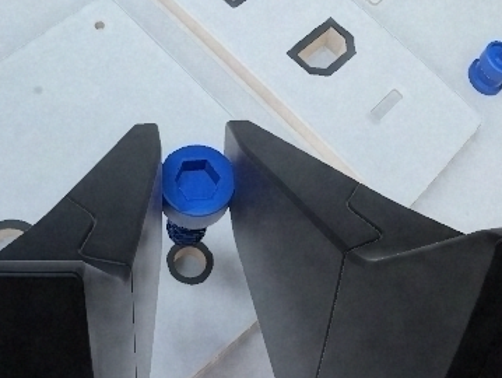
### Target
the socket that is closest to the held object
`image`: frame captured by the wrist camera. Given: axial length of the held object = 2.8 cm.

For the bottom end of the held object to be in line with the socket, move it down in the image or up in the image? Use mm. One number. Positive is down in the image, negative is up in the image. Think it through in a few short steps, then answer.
Lower end at (186, 227), socket at (190, 261)
Gap along the axis ≈ 39.4 mm
Pushed straight in, it lands at (176, 270)
Its miss has a component of 9.1 px down in the image
Scale that way ≈ 3.59 px/mm
Offset = 9.1 / 3.59 = 2.5 mm
Answer: -2.5
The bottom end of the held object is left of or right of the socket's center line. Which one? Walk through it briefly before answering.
Lower end at (186, 227), socket at (190, 261)
Gap along the axis ≈ 39.4 mm
Pushed straight in, it lands at (176, 270)
Its miss has a component of 14.2 px left
Scale that way ≈ 3.73 px/mm
Offset = 14.2 / 3.73 = 3.8 mm
Answer: left
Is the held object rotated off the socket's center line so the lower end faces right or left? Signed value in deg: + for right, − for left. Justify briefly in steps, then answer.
Lower end at (186, 227)
20 mm back along its center line: (192, 195)
If it were straight, that would be at (193, 194)
The difference has a component of 1.2 px left
At about 5.63 px/mm, that's 1.2 / 5.63 = 0.2 mm
Its upper end leans asin(0.2 / 20) = 1° that way, so its lower end points right
Answer: 1
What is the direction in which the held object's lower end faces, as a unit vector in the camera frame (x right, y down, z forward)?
[0.00, 0.49, 0.87]
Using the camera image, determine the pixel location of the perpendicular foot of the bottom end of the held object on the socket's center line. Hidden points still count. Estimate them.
(204, 215)
